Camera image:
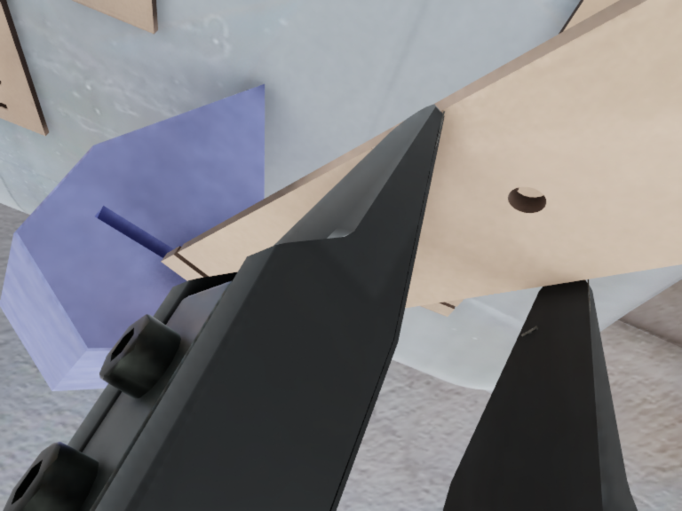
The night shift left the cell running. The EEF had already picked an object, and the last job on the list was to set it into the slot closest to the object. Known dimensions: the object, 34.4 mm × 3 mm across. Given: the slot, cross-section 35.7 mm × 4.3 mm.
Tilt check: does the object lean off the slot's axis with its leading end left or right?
left
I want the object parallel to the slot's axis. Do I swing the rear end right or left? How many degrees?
4° left
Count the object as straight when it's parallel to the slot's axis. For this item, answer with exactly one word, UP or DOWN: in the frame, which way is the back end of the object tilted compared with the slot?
DOWN
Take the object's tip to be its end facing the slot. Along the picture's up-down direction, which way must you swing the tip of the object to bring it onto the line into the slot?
Downward
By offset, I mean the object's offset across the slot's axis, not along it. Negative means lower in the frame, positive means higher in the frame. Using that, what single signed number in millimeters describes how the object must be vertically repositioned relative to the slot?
+13.2 mm
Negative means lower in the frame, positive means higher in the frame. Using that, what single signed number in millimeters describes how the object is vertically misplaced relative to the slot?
-13.2 mm
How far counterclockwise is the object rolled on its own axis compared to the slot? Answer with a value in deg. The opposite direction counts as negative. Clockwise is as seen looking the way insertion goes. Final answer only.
-3
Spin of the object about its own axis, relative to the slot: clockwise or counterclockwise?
clockwise
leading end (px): (213,294)
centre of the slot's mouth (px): (156,246)
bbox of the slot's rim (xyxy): [94, 205, 212, 284]
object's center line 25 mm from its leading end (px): (255,280)
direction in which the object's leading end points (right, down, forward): [-0.61, 0.19, 0.77]
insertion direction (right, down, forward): [-0.56, 0.36, 0.75]
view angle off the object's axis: 25°
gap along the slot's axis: 6.0 mm
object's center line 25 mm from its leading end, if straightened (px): (250,263)
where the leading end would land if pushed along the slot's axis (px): (205,300)
